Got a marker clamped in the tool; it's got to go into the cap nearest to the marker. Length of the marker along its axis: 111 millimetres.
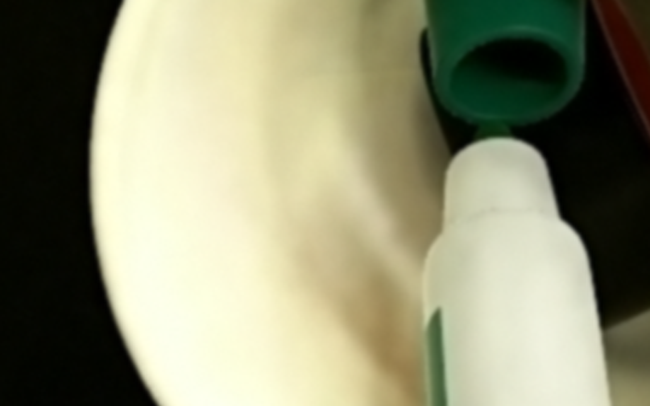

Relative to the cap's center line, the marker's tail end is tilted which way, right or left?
Right
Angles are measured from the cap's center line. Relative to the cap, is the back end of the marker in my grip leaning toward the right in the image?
Yes
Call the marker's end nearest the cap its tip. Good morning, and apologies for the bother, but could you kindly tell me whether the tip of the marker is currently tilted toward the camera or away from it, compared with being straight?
Away
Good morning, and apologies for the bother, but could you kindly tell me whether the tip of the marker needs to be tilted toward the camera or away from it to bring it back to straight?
Toward
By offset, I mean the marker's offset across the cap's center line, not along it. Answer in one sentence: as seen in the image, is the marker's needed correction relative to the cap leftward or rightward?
Its needed correction is rightward.
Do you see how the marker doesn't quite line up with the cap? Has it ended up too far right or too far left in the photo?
It's ended up too far left.
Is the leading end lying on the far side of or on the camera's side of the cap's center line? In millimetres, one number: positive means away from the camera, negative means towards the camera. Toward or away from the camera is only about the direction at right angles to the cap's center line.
+4
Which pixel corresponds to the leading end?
(492, 129)
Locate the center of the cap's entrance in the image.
(508, 80)
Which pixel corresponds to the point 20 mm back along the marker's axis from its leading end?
(504, 256)
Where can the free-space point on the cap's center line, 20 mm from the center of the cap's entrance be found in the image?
(510, 217)
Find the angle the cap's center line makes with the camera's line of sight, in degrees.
46
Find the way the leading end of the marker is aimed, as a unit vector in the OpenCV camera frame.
[0.04, -0.76, 0.64]
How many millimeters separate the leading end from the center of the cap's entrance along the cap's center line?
4 mm
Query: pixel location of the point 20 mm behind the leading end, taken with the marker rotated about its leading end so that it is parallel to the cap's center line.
(493, 268)
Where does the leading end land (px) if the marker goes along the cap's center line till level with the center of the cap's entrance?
(491, 105)
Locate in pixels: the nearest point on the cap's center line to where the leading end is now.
(509, 105)
